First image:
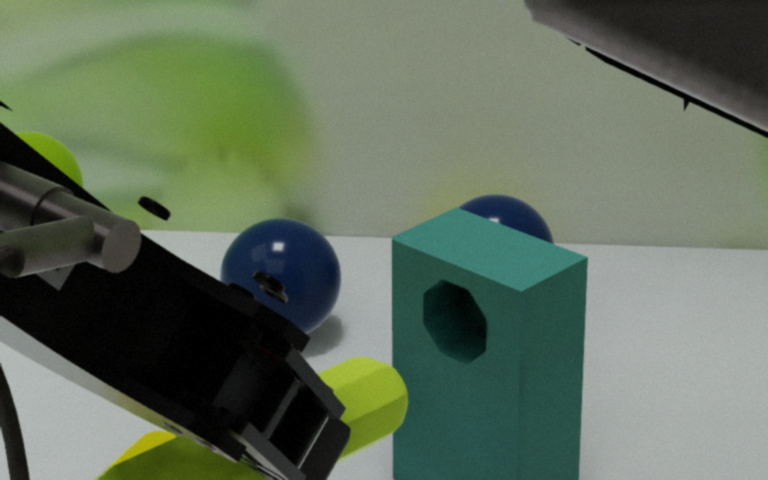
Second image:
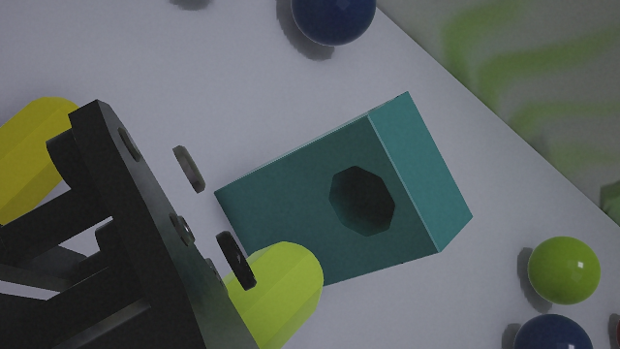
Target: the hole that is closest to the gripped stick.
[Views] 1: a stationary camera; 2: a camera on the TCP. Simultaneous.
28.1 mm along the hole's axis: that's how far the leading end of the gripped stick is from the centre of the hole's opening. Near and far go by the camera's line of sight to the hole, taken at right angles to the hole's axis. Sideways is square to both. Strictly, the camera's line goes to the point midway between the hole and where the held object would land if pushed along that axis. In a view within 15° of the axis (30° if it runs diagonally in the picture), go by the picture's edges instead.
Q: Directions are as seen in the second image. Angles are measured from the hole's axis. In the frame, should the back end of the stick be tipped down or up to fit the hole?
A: up
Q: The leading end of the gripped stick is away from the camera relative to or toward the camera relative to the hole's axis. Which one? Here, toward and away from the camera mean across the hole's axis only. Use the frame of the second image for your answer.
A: away
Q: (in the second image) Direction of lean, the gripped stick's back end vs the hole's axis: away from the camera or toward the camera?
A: toward
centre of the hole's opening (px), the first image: (454, 322)
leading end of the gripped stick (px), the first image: (385, 390)
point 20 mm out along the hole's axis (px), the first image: (395, 352)
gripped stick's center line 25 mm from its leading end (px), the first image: (308, 427)
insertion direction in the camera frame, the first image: [0.69, -0.32, 0.65]
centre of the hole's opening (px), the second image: (360, 201)
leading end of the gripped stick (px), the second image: (298, 268)
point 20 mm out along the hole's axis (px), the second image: (321, 232)
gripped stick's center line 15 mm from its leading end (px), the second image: (265, 299)
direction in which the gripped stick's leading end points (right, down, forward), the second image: [0.49, -0.36, 0.79]
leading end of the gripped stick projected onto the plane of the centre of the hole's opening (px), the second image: (355, 221)
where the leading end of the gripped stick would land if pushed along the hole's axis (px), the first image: (469, 346)
